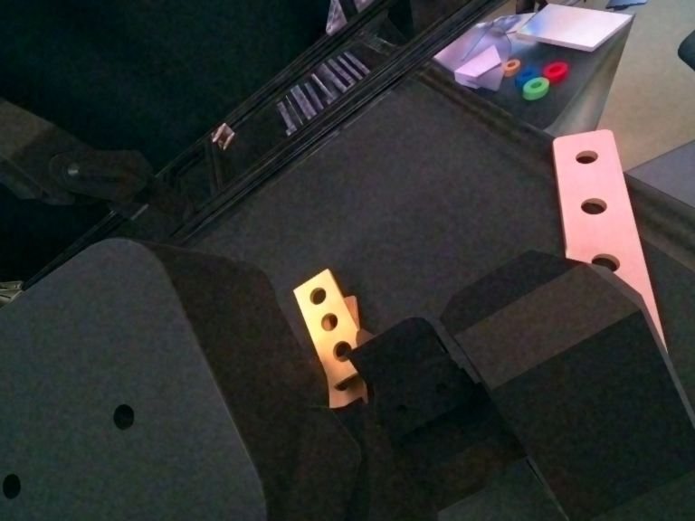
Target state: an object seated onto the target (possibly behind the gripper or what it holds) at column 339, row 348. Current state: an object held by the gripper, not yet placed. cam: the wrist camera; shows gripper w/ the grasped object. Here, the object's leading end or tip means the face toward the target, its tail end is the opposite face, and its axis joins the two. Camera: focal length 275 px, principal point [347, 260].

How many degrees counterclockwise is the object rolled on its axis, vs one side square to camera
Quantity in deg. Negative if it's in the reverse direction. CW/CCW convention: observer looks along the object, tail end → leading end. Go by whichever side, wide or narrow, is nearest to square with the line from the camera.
-34
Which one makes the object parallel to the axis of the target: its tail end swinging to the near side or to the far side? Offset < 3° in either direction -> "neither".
Far side
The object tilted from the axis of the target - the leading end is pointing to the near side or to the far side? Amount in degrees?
6° to the far side
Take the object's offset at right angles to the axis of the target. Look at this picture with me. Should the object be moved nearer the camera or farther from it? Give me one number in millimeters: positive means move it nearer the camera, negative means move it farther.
+4 mm
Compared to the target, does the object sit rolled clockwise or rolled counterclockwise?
Counterclockwise
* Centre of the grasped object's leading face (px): [332, 323]
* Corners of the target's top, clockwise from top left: [318, 304], [354, 294], [366, 404], [322, 409]
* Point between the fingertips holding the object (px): [339, 352]
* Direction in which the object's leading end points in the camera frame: [0.35, 0.41, 0.84]
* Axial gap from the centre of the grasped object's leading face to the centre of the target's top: 15 mm
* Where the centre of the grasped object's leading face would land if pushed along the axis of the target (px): [342, 329]
